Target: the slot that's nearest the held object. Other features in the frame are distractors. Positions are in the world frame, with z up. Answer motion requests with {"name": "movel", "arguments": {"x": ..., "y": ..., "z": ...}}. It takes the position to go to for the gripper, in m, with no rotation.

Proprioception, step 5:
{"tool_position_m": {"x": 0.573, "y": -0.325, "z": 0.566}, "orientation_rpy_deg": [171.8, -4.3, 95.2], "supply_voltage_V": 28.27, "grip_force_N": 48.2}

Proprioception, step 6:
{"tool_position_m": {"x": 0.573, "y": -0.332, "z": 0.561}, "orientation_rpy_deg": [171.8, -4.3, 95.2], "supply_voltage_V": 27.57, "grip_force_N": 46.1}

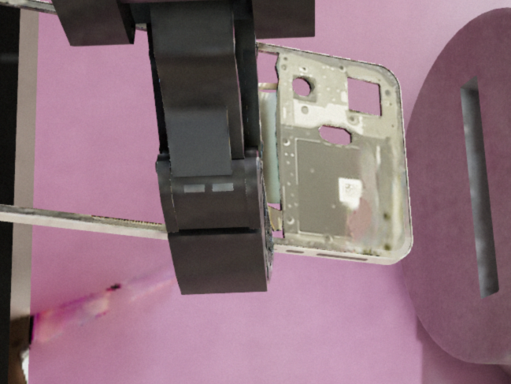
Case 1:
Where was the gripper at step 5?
{"x": 0.573, "y": -0.325, "z": 0.566}

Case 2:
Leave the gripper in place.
{"name": "movel", "arguments": {"x": 0.573, "y": -0.332, "z": 0.561}}
